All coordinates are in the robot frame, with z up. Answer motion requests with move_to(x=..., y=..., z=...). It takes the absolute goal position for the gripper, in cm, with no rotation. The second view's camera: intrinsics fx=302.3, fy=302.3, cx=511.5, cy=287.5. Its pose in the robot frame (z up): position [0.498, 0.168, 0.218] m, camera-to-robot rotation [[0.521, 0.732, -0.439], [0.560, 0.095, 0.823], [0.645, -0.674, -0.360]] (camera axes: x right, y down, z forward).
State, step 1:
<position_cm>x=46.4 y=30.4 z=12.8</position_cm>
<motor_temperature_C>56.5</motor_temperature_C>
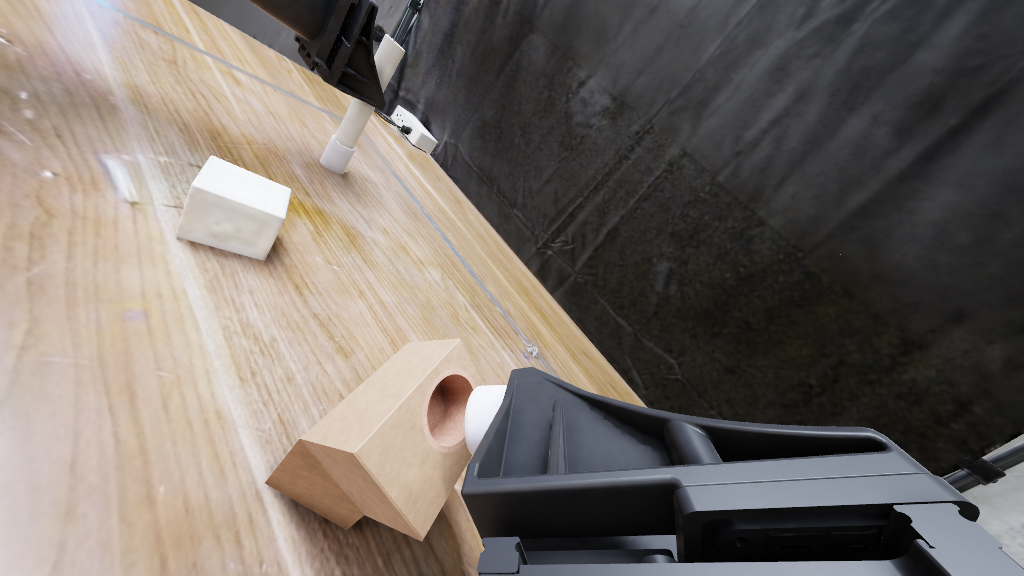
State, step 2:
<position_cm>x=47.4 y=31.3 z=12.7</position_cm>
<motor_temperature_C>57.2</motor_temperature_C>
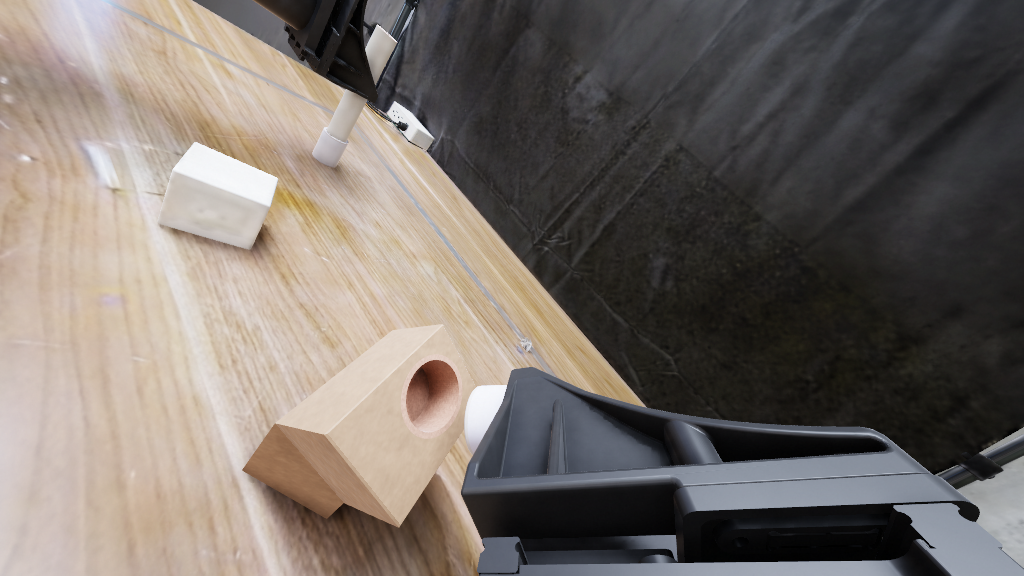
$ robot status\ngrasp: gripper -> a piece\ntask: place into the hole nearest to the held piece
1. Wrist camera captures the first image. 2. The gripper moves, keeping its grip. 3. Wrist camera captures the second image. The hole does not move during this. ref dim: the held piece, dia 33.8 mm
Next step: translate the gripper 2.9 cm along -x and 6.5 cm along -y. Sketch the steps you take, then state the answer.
Now at x=47.4 y=31.3 z=12.7
Move by x=-2.9 y=-6.5 z=0.0
x: 47.4 - 2.9 = 44.5
y: 31.3 - 6.5 = 24.8
z: 12.7 + 0.0 = 12.7
Final answer: move_to(x=44.5, y=24.8, z=12.7)
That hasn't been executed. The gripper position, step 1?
x=46.4 y=30.4 z=12.8
